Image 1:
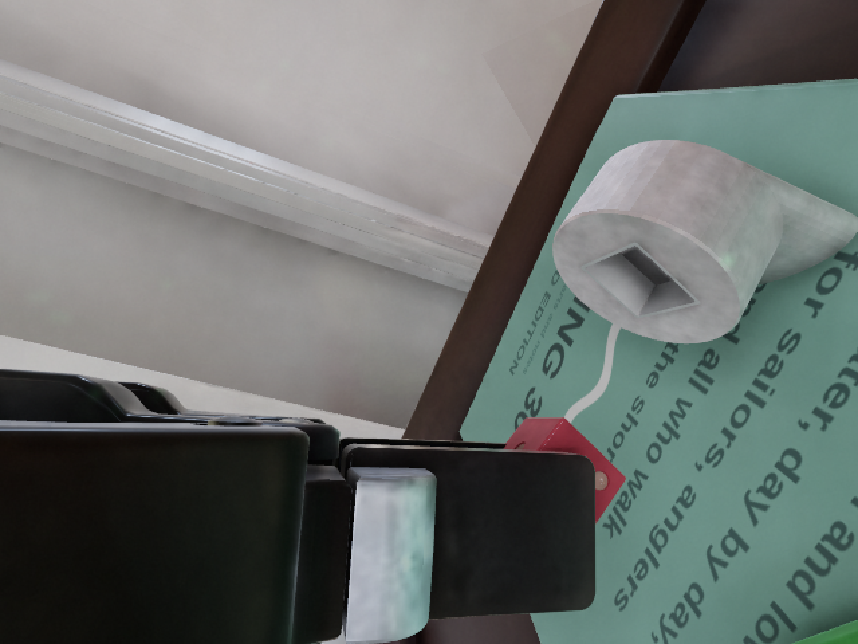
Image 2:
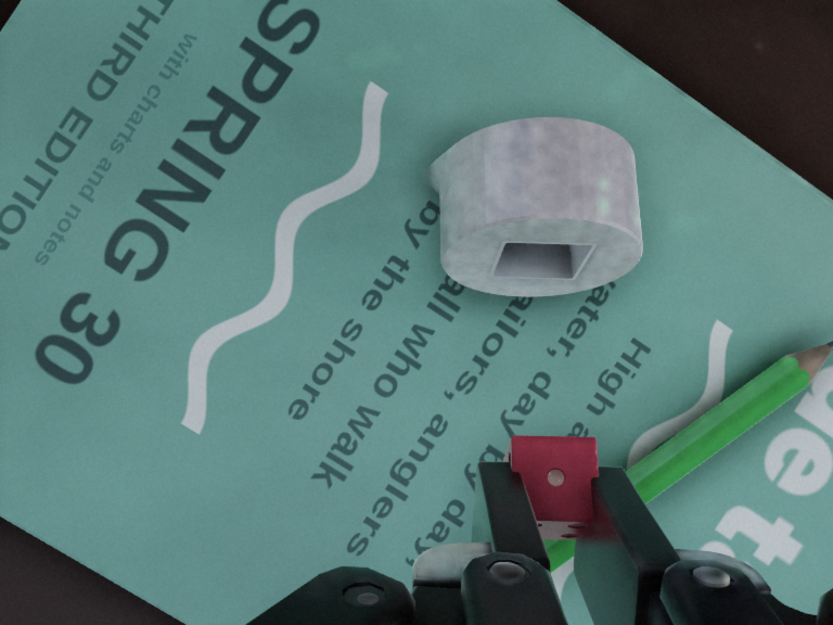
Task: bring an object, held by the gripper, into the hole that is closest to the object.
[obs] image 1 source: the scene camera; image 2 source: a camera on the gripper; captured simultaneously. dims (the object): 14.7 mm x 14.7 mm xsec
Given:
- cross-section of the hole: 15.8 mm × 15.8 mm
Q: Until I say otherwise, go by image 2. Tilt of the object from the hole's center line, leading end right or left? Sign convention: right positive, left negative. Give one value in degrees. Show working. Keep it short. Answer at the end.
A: Leading end at (547, 448)
10 mm back along its center line: (550, 503)
If it were straight, that would be at (550, 504)
The difference has a component of 0.2 px left
At about 5.76 px/mm, that's 0.2 / 5.76 = 0.0 mm
Its back end leans asin(0.0 / 10) = 0° that way
Answer: 0
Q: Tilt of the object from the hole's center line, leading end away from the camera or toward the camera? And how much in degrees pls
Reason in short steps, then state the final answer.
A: If it were straight, the object would be seen about 78° from end-on
It's seen about 73° from end-on
Its back end leans 78 - 73 = 5° toward the camera, so its leading end points away from the camera
Answer: Away, 5°
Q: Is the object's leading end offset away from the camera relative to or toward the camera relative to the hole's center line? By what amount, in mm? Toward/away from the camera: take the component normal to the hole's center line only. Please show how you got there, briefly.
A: Image 2: leading end at (547, 448), hole at (540, 261)
Image 1: leading end at (573, 445), hole at (636, 283)
Let g be the gap along the axis, d the offset away from image 2's camera, and s the offset to the right in image 2
s ≈ -0.4 mm
In image 2 it looks 33.5 mm out along the axis: 0.92 g + 0.39 d = 33.5
In image 1 it looks 5.1 mm across the axis (right is positive): 0.97 d + 0.23 s = 5.1
Solving: g = 34.1 mm, d = 5.4 mm
Answer: Away, 5.4 mm
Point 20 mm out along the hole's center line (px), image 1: (587, 363)
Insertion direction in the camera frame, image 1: [0.58, -0.76, 0.31]
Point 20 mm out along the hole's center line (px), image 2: (546, 364)
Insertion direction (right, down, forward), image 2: [0.00, -0.94, 0.34]
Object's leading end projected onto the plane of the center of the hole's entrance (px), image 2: (538, 272)
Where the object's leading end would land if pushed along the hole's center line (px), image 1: (658, 300)
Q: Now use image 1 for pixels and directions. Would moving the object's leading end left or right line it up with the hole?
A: Left
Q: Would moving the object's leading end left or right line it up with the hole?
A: Left
